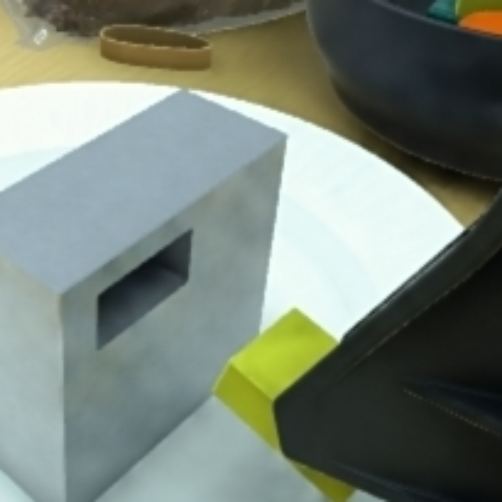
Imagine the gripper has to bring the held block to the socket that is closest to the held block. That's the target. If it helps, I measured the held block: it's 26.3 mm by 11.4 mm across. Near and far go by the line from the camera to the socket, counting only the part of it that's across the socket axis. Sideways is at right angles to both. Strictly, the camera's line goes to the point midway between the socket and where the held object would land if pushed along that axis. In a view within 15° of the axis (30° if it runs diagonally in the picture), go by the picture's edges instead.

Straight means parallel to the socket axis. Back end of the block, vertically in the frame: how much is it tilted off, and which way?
9°, down
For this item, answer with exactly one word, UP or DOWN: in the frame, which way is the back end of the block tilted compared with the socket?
DOWN
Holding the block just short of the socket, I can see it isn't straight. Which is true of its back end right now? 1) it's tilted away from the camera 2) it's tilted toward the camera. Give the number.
1
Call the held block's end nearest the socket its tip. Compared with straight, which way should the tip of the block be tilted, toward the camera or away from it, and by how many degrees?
Away from the camera, 11°
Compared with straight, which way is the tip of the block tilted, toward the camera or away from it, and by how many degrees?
Toward the camera, 11°
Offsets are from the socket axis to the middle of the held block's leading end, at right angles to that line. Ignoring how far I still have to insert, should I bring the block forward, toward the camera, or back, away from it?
I should bring it forward.
